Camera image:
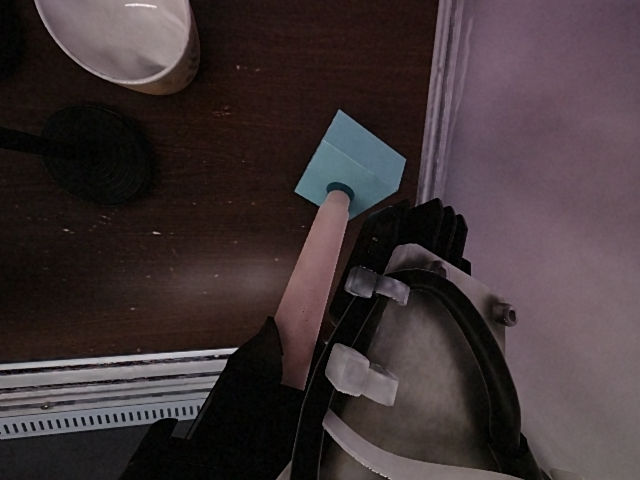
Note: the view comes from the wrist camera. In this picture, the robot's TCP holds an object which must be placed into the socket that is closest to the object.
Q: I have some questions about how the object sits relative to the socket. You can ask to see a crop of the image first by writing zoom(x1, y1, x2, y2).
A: zoom(240, 150, 400, 310)
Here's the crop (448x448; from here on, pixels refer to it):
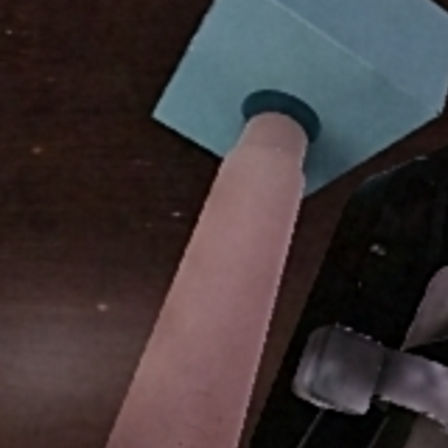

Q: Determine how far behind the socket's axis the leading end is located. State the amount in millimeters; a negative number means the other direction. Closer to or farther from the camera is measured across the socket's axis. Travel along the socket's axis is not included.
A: 3.4

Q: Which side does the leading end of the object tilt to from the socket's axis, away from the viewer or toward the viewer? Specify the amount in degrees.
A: 10° away

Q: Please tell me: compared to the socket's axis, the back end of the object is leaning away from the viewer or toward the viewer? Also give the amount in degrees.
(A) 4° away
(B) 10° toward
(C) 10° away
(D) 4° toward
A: B
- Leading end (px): (276, 135)
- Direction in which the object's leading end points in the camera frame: [0.28, -0.81, 0.51]
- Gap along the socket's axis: 5.1 mm
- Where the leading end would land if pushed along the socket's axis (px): (280, 125)
